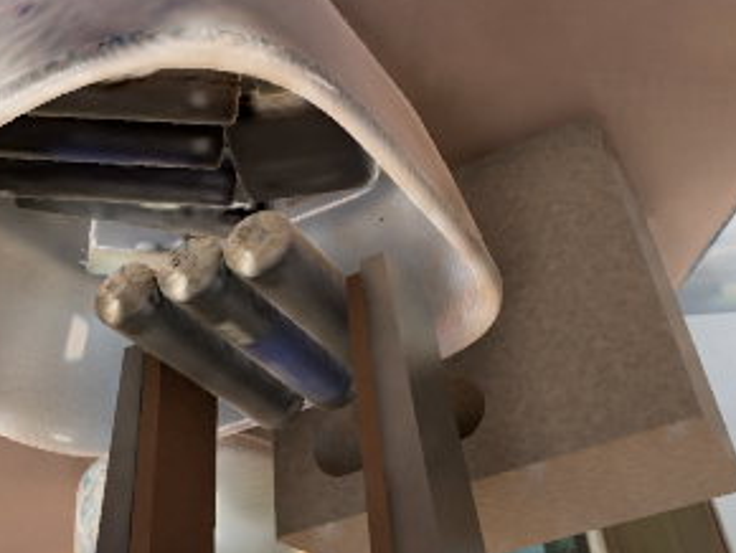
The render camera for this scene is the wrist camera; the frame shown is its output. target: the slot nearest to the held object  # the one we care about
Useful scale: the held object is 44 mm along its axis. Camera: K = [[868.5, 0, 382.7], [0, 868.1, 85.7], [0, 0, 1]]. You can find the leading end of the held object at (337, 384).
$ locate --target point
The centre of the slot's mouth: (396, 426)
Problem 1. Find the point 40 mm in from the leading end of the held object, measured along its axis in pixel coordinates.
(200, 276)
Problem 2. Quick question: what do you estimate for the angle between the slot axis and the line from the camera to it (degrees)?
30.9°
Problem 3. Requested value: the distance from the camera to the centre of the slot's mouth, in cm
16.1 cm
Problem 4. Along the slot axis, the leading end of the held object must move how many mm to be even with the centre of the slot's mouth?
13 mm
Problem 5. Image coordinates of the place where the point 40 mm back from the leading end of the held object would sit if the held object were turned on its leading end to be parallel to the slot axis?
(193, 288)
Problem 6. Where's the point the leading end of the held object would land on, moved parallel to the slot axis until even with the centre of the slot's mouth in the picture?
(372, 408)
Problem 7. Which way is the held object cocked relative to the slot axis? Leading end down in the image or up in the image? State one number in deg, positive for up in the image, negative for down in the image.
-2.5
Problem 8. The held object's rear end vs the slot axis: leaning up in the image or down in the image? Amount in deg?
Up, 2.5°
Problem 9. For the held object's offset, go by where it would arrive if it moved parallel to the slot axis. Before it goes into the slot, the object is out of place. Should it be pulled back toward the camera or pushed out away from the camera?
Pulled back
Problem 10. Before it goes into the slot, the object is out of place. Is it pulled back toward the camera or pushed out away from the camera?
Pushed out
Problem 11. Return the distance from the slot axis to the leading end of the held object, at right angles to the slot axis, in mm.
6 mm
